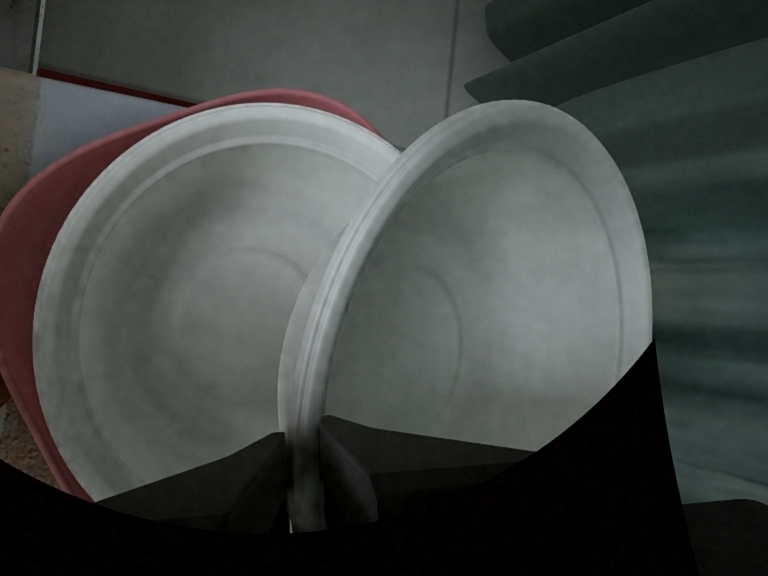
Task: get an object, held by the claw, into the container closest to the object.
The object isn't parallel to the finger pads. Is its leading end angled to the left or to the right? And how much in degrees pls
left, 37°
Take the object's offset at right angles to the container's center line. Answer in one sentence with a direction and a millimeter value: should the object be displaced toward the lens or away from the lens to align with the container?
It should be displaced 24.1 mm toward the lens.
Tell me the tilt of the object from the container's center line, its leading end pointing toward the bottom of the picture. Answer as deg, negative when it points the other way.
-2
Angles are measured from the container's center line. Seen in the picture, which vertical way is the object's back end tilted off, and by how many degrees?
Down, 2°
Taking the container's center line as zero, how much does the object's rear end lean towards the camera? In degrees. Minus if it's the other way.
-18
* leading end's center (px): [395, 357]
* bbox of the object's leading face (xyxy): [284, 219, 480, 493]
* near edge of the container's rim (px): [61, 285]
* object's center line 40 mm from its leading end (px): [512, 388]
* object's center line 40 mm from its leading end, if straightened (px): [476, 374]
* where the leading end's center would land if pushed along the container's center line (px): [363, 350]
